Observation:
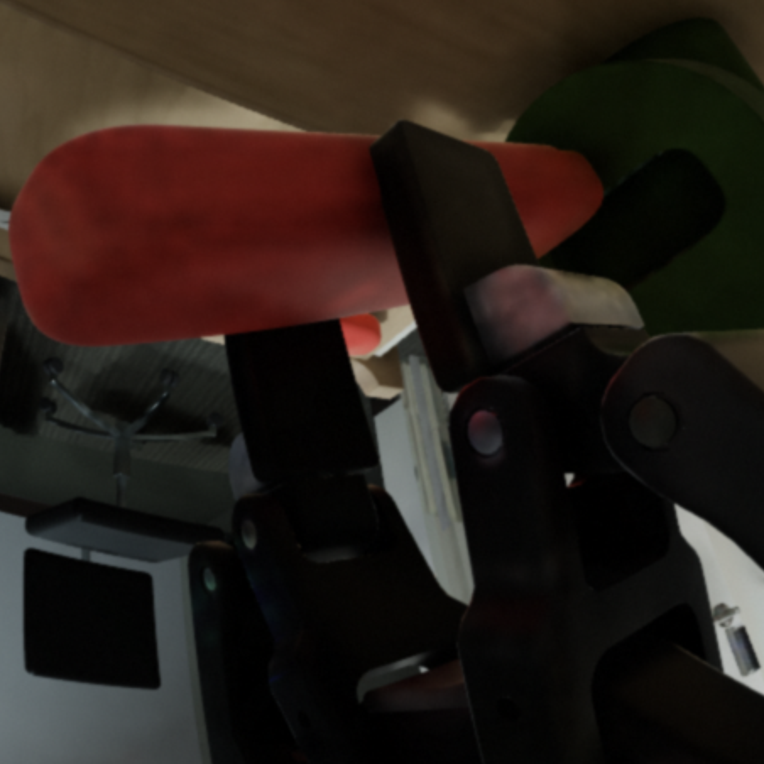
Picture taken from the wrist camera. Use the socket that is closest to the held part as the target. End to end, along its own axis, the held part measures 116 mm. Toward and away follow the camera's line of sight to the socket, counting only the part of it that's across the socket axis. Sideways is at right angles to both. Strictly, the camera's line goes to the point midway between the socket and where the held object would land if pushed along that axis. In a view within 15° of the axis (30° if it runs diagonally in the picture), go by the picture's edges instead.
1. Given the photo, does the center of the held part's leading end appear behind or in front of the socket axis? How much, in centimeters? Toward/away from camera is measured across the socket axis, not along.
1.91 cm behind
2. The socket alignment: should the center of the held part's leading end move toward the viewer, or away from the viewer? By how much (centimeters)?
1.91 cm toward
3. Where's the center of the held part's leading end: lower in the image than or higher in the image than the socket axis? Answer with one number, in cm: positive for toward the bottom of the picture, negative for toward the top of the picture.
-1.39
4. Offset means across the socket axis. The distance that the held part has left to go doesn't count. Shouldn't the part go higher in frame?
No
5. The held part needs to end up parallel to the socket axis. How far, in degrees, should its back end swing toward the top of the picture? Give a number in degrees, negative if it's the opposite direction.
-8
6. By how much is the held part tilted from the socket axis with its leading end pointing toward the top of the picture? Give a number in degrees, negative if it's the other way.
-8
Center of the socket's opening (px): [633, 229]
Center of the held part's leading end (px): [530, 219]
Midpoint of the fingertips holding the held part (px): [342, 215]
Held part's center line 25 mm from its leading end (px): [471, 225]
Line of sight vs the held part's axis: 29°
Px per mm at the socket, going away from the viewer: 4.0
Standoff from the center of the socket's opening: 0.61 cm
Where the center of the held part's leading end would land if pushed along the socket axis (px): [541, 213]
